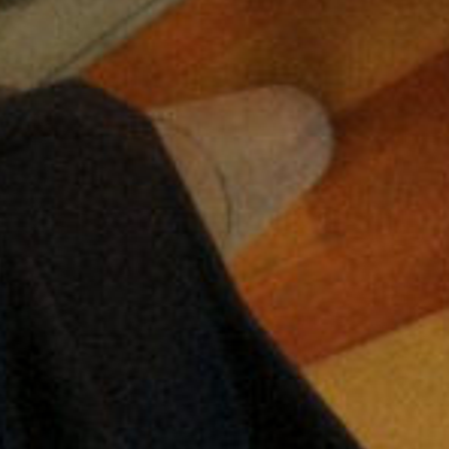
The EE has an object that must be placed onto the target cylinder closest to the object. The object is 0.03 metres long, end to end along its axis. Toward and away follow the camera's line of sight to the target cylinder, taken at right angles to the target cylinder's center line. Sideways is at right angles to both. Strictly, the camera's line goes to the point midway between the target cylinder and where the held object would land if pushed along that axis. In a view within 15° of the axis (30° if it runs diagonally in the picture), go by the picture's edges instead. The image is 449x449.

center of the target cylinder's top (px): (138, 212)
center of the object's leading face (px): (136, 222)
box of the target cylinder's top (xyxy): [56, 114, 231, 305]
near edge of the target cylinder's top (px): (219, 170)
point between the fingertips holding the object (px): (13, 183)
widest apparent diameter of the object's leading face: 205 px
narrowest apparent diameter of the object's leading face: 166 px
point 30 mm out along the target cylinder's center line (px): (25, 266)
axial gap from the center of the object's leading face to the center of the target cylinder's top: 7 mm
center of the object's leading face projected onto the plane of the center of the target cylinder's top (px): (158, 211)
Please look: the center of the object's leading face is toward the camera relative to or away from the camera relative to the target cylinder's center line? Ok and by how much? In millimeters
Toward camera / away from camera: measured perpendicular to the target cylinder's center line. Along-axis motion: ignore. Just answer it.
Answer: toward, 3 mm
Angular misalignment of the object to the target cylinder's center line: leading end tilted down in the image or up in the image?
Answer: down
